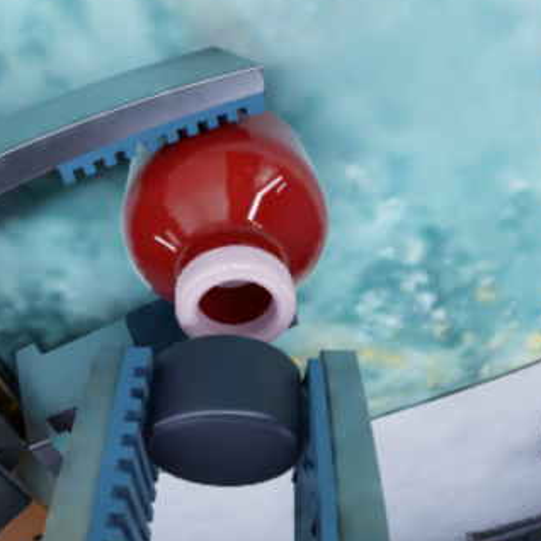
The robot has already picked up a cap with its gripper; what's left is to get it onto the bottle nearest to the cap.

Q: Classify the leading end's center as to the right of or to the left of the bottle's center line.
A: left

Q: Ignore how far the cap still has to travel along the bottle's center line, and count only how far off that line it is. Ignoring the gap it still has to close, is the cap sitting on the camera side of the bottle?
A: No

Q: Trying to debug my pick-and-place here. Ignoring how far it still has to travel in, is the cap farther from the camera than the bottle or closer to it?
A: Farther

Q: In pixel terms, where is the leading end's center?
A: [225, 383]

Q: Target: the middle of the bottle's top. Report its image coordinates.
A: [236, 313]

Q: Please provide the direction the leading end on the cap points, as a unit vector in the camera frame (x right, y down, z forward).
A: [0.09, -0.76, 0.65]

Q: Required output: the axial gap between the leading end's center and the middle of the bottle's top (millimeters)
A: 11 mm

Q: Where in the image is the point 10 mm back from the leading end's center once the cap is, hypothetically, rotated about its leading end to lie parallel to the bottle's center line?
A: [229, 433]

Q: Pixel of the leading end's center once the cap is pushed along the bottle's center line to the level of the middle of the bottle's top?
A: [222, 335]
